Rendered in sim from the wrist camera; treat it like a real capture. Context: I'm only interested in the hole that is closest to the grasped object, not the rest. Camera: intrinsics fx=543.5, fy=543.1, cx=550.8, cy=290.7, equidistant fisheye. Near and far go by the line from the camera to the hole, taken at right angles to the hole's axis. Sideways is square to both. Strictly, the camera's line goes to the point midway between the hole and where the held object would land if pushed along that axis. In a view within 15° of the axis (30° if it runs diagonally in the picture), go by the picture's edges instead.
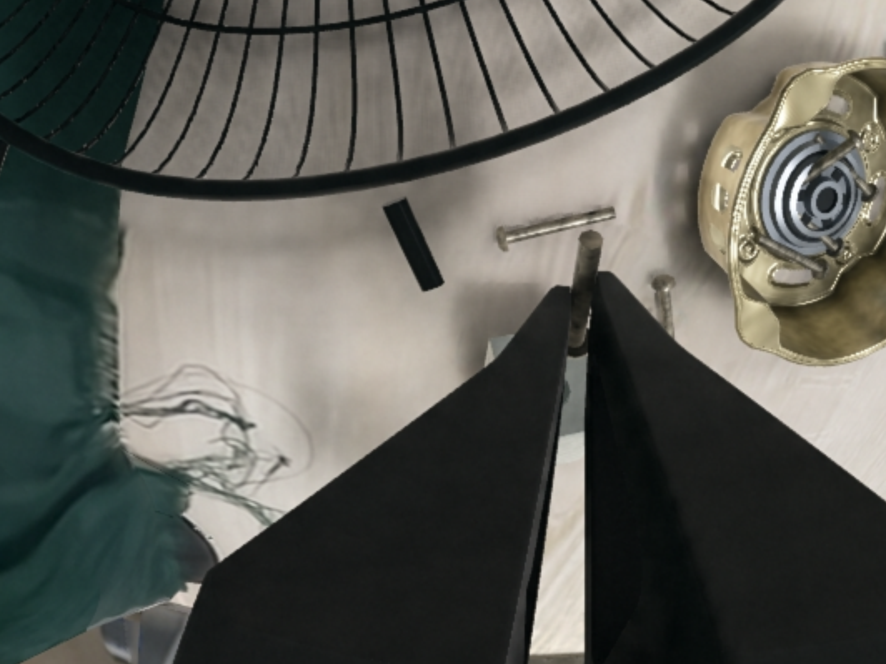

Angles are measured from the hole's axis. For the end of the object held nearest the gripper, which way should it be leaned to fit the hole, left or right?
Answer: right
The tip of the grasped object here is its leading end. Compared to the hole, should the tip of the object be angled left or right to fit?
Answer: Left.
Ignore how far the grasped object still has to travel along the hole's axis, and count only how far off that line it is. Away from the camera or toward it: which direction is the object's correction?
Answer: Away from the camera.
